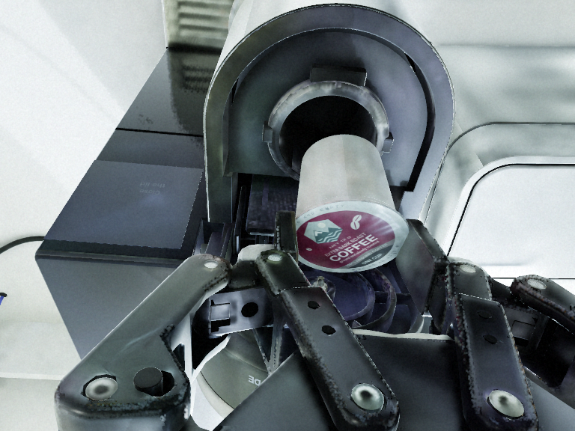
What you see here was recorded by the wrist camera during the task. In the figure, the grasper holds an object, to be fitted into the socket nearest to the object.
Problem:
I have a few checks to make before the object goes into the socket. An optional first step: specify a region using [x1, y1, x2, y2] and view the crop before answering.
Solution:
[240, 60, 470, 290]
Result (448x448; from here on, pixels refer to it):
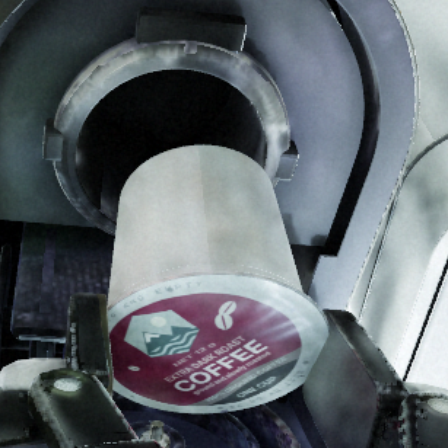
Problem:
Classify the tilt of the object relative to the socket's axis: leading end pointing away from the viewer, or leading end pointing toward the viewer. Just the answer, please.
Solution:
Toward
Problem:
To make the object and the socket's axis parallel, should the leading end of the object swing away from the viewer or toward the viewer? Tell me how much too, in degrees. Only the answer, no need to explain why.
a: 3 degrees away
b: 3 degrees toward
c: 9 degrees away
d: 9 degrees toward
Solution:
c
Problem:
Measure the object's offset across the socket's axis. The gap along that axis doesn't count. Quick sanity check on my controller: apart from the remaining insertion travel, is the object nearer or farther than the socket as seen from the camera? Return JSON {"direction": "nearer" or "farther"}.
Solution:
{"direction": "farther"}
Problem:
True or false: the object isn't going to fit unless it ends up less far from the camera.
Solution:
True
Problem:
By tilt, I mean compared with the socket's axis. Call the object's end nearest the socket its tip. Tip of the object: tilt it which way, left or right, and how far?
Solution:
2° to the left
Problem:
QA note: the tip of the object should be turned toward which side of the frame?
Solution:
Left
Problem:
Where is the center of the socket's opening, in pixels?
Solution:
(170, 159)
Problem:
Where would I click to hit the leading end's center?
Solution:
(195, 202)
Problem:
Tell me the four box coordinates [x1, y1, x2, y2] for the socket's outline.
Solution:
[77, 70, 266, 234]
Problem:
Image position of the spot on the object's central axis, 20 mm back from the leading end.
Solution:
(200, 263)
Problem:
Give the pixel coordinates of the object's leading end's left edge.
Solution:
(119, 211)
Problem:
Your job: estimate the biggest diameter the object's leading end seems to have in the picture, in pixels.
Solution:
155
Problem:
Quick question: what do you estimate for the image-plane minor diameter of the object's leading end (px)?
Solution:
110
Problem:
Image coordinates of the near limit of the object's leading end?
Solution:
(188, 143)
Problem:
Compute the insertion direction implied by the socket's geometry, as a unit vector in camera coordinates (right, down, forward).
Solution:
[0.01, -0.66, 0.75]
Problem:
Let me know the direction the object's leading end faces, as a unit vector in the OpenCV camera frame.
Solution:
[0.03, -0.78, 0.63]
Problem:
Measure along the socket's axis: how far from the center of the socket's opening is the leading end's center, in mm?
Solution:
5.9 mm
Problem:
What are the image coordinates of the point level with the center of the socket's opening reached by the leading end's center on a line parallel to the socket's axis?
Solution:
(193, 189)
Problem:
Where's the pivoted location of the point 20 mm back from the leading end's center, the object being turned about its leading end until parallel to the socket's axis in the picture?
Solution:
(203, 252)
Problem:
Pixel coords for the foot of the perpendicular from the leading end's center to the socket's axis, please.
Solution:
(172, 172)
